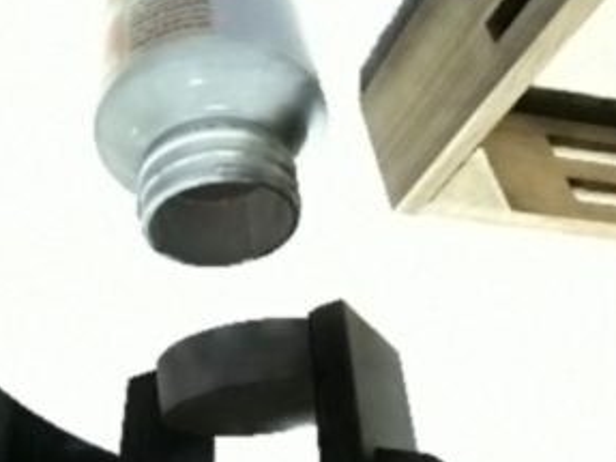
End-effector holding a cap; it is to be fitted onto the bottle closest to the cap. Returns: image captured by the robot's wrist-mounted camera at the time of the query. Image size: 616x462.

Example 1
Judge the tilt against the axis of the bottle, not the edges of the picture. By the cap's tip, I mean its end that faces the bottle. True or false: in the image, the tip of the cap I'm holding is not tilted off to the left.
False

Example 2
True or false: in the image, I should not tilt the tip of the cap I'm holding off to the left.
True

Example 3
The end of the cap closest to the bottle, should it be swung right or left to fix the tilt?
It should be swung right.

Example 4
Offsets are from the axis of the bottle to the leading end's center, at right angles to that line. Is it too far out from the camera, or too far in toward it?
Too far out from the camera, 6.6 mm.

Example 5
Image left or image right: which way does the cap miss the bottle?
Image right

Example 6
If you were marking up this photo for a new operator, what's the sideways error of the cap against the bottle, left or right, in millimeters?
Right, 4.3 mm

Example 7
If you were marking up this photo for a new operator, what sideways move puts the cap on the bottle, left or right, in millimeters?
Left, 4.3 mm

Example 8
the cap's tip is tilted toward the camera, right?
yes

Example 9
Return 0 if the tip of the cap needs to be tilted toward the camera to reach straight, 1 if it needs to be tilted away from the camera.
1
